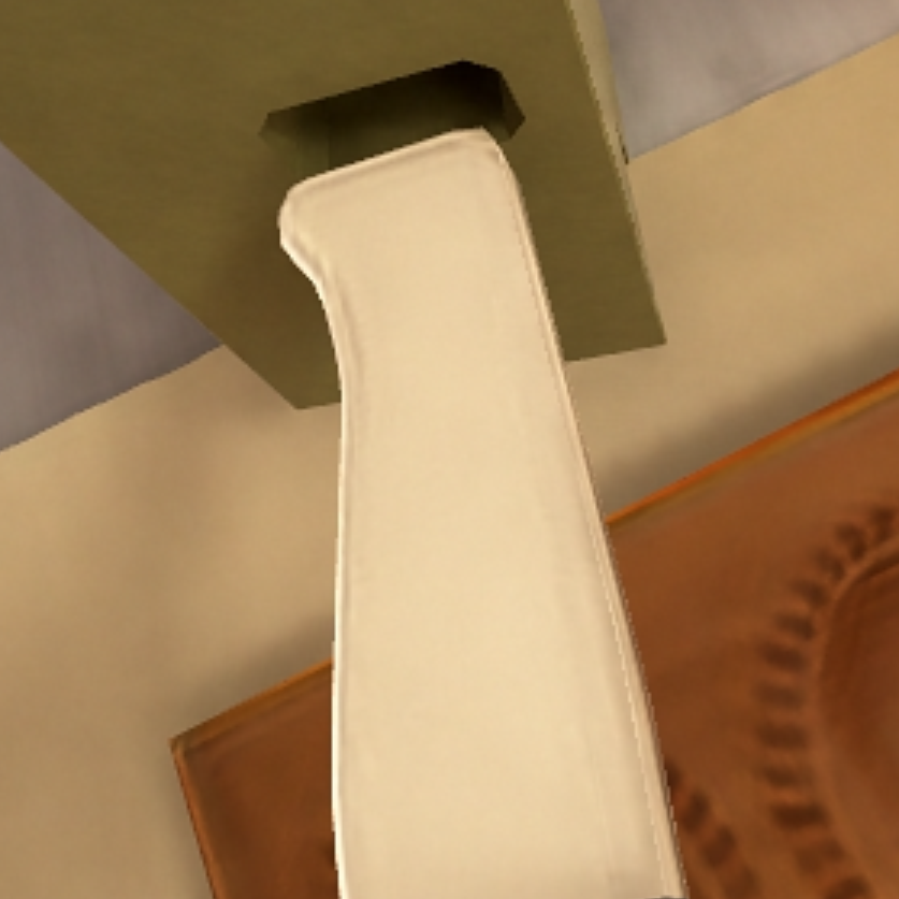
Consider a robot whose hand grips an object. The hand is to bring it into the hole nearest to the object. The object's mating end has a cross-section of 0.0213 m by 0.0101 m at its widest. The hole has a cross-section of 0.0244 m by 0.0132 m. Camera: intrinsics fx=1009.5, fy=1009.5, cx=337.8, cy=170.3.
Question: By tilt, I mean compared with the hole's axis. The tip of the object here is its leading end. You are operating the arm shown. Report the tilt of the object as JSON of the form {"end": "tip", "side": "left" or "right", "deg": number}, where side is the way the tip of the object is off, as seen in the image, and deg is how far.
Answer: {"end": "tip", "side": "left", "deg": 2}

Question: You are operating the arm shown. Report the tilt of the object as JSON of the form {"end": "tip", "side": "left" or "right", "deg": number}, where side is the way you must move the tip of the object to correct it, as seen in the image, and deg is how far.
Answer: {"end": "tip", "side": "right", "deg": 2}

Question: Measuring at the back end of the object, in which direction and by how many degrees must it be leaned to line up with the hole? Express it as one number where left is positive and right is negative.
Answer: +2°

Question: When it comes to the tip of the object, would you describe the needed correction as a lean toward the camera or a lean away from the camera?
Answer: Toward
